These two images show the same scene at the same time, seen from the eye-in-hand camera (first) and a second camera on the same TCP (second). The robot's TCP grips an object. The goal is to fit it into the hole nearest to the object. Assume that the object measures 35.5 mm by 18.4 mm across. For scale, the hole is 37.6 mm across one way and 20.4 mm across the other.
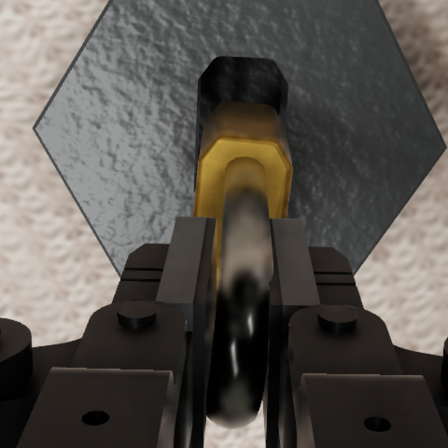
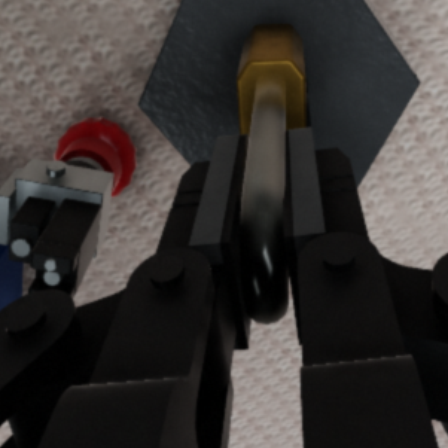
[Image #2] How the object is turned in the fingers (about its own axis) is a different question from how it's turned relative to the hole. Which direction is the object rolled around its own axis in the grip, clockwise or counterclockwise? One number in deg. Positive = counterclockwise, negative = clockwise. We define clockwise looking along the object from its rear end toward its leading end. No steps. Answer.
-5

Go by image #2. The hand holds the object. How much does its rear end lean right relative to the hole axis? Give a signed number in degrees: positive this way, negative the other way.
0

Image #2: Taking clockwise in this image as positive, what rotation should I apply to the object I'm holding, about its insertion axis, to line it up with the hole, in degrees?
-3°

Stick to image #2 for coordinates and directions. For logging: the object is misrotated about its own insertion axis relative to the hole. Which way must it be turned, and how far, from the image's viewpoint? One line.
counterclockwise 3 degrees

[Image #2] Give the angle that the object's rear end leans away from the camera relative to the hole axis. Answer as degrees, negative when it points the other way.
-1

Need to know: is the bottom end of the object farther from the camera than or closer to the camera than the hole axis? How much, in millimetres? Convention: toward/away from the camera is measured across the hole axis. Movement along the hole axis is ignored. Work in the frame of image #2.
Closer, 8.4 mm

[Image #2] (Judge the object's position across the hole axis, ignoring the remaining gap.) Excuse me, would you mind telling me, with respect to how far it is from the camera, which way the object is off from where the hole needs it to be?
Too near the camera
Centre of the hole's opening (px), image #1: (240, 138)
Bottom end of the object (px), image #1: (239, 176)
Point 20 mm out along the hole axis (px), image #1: (240, 161)
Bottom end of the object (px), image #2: (274, 74)
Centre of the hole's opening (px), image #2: (277, 94)
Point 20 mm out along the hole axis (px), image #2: (276, 125)
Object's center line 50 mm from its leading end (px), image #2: (270, 159)
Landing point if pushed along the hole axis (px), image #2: (275, 71)
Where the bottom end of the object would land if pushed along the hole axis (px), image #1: (239, 174)
